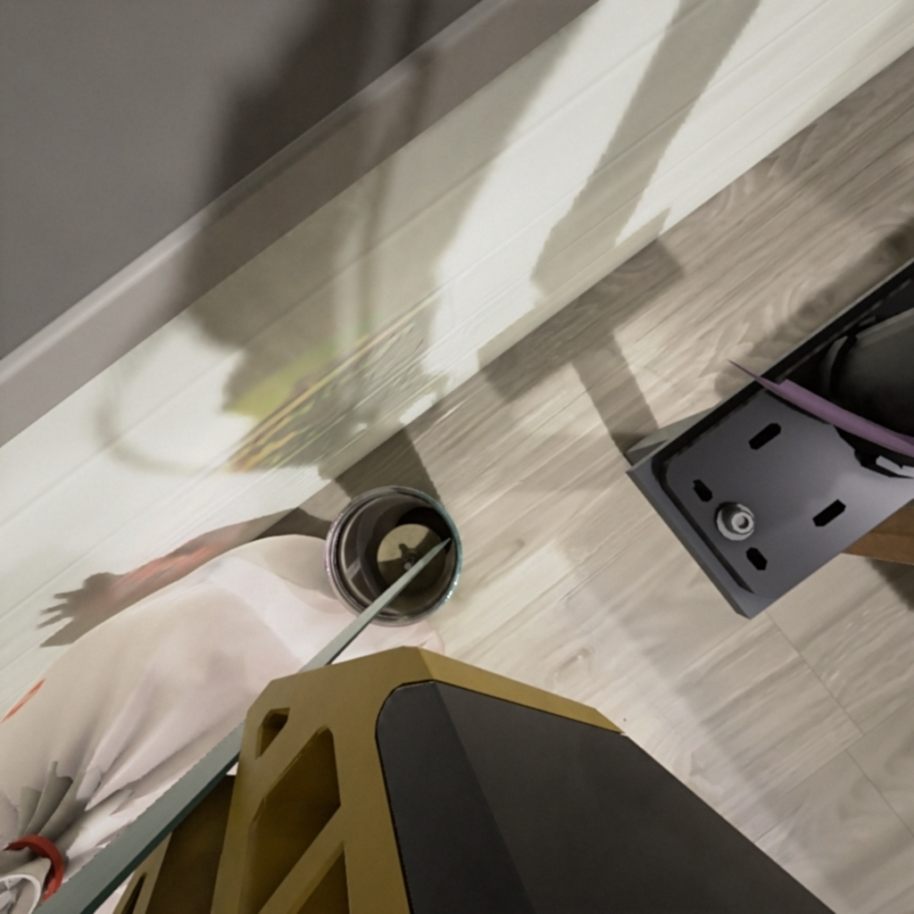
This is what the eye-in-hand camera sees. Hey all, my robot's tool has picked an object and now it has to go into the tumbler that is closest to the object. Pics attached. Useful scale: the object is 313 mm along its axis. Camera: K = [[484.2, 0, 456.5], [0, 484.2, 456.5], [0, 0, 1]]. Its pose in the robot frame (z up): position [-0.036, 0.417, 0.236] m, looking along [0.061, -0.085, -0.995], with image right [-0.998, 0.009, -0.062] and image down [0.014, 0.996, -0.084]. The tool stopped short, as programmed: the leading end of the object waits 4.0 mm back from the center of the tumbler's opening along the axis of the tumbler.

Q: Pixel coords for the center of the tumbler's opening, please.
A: (392, 556)

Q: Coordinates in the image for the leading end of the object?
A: (443, 542)

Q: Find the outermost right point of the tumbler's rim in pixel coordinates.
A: (458, 556)

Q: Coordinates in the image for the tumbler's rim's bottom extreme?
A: (391, 624)

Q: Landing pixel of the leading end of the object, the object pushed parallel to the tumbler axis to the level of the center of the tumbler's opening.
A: (443, 541)

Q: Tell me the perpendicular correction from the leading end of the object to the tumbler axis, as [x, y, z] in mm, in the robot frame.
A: [34.4, 9.2, 0.0]

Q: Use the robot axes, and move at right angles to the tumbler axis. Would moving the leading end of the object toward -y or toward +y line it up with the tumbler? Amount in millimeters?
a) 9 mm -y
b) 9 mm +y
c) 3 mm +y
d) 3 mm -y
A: b

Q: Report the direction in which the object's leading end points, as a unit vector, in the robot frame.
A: [-0.01, -0.01, -1.00]

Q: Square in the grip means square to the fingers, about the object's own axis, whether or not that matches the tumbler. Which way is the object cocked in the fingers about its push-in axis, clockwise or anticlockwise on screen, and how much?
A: clockwise, 20°

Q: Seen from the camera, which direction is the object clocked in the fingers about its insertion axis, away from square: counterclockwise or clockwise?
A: clockwise

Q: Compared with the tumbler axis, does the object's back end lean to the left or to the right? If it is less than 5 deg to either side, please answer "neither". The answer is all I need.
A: neither

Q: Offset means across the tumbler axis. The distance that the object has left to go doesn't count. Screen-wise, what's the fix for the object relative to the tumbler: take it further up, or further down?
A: Take it further down on the screen.

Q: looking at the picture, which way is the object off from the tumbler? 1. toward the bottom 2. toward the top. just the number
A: 2

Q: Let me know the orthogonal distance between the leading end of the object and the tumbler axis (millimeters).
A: 36 mm
